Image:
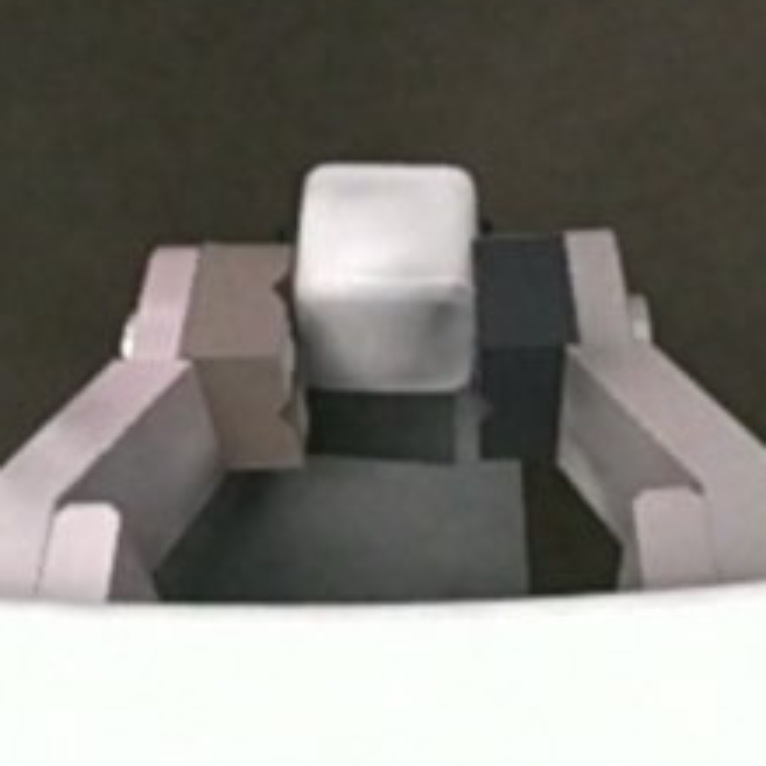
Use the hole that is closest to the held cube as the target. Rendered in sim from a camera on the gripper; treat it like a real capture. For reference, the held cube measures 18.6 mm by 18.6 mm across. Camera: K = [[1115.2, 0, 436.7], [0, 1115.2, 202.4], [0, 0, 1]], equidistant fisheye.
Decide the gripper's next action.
Tilt the held cube's back end 8 deg to the right, pivoting on its leading end. Then push it straight in.

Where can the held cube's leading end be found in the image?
[387, 331]

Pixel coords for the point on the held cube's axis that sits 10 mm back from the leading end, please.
[388, 274]

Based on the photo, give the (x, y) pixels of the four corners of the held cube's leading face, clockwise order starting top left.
[315, 271], [462, 273], [467, 397], [305, 395]

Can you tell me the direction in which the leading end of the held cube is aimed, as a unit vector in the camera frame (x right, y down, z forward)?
[-0.04, 0.71, 0.71]

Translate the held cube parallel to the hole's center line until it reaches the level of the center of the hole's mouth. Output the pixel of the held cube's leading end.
[374, 387]

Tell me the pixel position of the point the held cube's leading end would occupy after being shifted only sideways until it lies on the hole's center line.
[392, 321]
